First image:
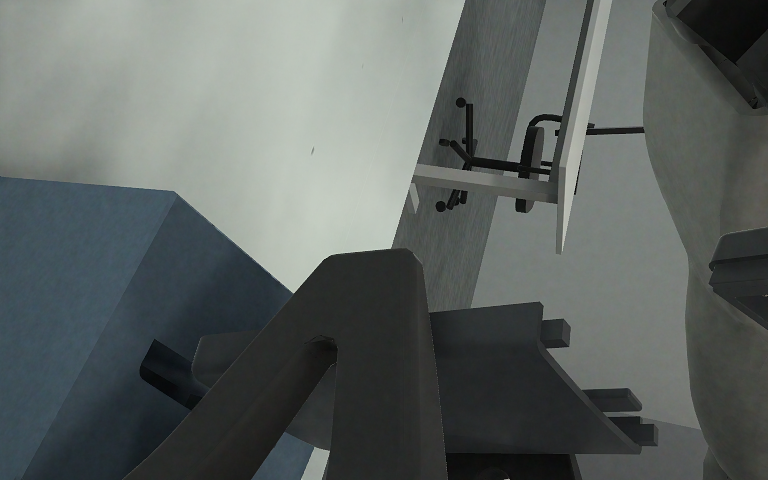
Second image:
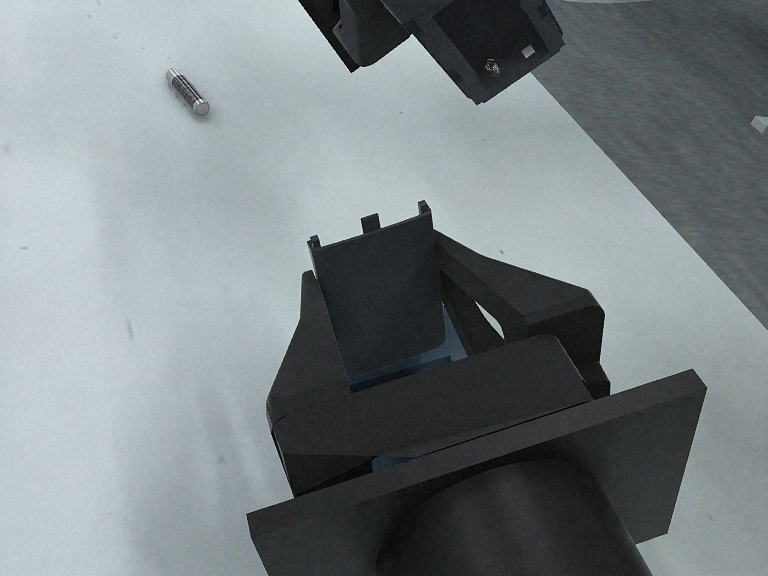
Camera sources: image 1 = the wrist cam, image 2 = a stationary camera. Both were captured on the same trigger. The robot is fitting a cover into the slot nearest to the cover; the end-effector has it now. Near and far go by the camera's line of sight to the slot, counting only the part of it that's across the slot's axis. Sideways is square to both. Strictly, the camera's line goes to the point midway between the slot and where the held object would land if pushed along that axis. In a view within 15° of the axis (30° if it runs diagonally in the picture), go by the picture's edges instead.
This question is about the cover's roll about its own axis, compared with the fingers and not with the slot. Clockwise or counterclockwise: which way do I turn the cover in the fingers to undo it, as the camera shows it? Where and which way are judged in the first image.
clockwise
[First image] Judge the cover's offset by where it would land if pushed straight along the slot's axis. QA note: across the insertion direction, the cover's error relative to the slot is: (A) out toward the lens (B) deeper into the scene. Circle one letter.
A
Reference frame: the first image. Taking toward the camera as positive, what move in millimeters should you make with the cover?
-2.2 mm
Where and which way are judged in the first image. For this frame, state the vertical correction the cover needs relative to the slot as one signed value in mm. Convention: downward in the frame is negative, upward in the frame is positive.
-2.1 mm
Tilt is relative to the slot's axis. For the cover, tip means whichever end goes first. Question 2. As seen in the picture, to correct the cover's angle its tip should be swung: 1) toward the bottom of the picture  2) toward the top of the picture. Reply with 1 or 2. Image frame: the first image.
2
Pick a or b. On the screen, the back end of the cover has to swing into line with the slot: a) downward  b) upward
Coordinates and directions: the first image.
a
